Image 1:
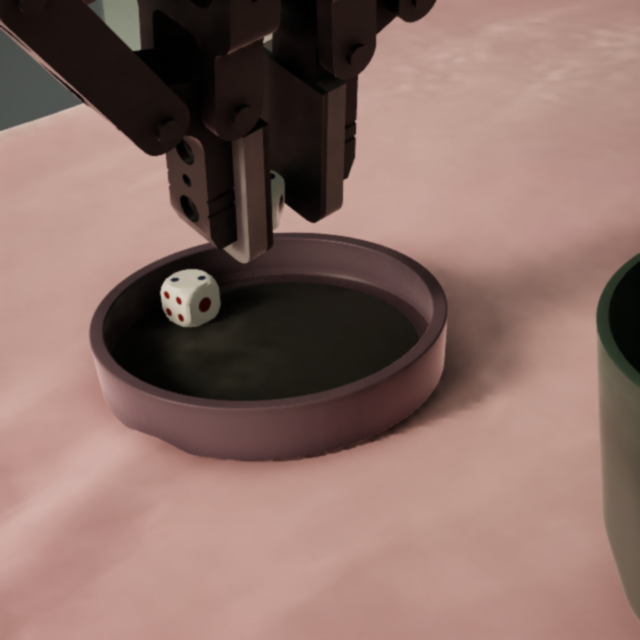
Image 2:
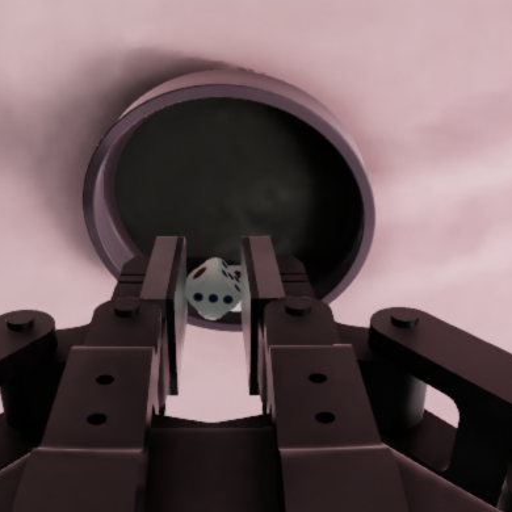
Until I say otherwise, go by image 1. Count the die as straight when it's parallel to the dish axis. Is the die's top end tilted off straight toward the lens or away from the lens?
Toward the lens, 16 degrees.
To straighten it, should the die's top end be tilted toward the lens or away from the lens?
Away from the lens, 16 degrees.
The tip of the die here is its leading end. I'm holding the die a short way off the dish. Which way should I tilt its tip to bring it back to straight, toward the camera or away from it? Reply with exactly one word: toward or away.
toward
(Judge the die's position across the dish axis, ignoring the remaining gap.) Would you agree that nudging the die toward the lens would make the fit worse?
No
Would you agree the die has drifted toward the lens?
No
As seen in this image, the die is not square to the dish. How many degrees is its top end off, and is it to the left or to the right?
3 degrees, to the right
